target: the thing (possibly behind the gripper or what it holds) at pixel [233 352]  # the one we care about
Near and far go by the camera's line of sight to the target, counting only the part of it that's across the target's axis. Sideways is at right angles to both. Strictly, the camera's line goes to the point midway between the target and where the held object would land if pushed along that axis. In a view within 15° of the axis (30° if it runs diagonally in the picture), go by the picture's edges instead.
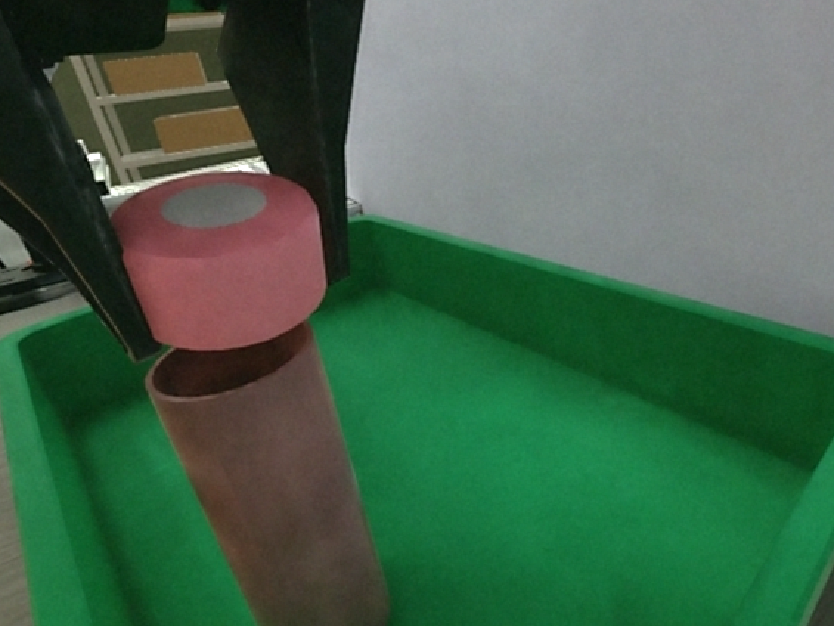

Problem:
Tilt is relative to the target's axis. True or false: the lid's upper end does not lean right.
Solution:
false

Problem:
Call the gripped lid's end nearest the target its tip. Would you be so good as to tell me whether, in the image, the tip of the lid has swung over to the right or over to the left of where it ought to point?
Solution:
It has swung 4° over to the left.

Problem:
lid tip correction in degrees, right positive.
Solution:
4

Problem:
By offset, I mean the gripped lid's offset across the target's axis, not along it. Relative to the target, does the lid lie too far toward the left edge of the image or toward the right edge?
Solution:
It lies too far toward the right edge.

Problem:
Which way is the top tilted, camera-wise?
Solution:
Toward the camera.

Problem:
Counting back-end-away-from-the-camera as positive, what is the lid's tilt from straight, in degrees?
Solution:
-15 degrees

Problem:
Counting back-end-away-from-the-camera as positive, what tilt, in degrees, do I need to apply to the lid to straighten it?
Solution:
15 degrees
